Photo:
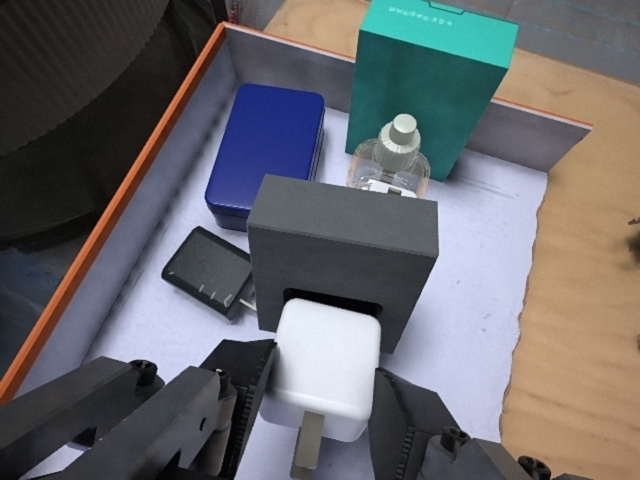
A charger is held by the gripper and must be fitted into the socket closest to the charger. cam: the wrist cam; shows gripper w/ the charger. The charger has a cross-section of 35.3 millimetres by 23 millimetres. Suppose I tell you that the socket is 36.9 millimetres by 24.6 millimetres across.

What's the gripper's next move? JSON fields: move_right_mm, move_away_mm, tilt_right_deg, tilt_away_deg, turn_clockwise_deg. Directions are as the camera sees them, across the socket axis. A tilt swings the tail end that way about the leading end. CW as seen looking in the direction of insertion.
{"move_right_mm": -0.3, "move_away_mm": -0.1, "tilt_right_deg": 1, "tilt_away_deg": 6, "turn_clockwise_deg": -5}

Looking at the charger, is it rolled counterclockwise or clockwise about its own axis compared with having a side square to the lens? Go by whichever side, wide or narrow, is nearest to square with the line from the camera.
clockwise
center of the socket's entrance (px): [330, 312]
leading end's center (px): [330, 321]
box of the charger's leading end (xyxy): [286, 293, 378, 346]
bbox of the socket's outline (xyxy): [283, 286, 384, 336]
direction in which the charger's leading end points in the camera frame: [0.17, -0.67, 0.72]
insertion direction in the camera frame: [0.17, -0.75, 0.64]
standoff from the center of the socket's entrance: 3.5 mm
